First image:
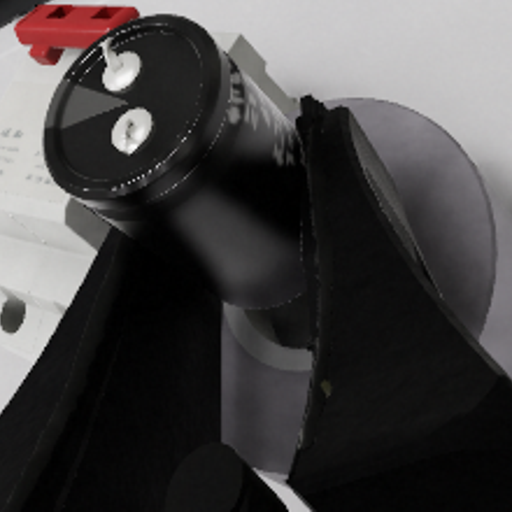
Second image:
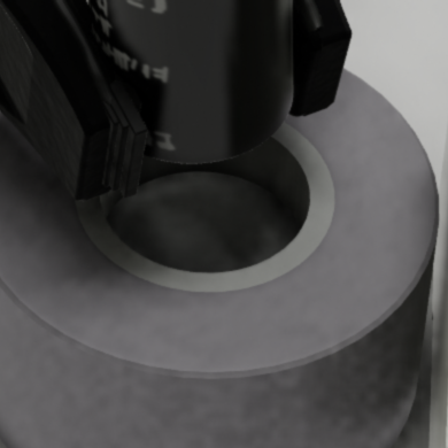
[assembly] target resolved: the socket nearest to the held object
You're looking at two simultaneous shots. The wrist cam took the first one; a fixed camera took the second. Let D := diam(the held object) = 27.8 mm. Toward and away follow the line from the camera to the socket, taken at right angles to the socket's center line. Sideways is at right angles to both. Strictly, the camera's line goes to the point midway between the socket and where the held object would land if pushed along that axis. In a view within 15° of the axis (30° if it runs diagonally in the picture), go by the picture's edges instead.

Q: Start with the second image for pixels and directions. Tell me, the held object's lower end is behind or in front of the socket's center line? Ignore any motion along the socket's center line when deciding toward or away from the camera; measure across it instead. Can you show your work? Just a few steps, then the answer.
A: The second image: leading end at (194, 99), socket at (205, 193)
The first image: leading end at (270, 226), socket at (311, 261)
Let g be the gap along the axis, d the offset away from the second image's camera, and s the offset to the right in the second image
s ≈ -2.1 mm
In the second image it looks 13.1 mm out along the axis: 0.68 g + 0.74 d = 13.1
In the first image it looks 8.7 mm out along the axis: 0.58 g - 0.36 d + 0.73 s = 8.7
Solving: g = 18.2 mm, d = 0.9 mm
So: Behind
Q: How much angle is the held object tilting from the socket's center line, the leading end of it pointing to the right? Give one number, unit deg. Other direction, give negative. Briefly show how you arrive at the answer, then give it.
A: Leading end at (194, 99)
10 mm back along its center line: (192, 47)
If it were straight, that would be at (196, 48)
The difference has a component of 4.5 px to the left
At about 7.24 px/mm, that's 4.5 / 7.24 = 0.6 mm
Its tail end leans asin(0.6 / 10) = 3° that way, so its leading end points to the right
So: 3
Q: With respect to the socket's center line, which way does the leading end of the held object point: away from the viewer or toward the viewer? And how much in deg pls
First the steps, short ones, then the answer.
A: If it were straight, the held object would be seen about 44° from end-on
It's seen about 46° from end-on
Its tail end leans 46 - 44 = 2° away from the viewer, so its leading end points toward the viewer
So: Toward, 2°
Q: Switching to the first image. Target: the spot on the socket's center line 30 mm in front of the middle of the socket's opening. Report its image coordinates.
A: (226, 186)
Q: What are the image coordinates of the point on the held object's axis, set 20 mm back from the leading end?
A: (212, 175)
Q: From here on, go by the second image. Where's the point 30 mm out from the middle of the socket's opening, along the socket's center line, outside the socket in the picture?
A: (212, 46)
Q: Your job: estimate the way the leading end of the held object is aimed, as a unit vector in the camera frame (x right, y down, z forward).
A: [-0.01, 0.66, 0.75]
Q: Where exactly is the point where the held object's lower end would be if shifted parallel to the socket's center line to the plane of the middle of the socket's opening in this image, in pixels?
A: (190, 187)
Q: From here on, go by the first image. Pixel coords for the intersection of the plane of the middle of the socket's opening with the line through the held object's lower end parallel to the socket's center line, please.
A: (319, 269)
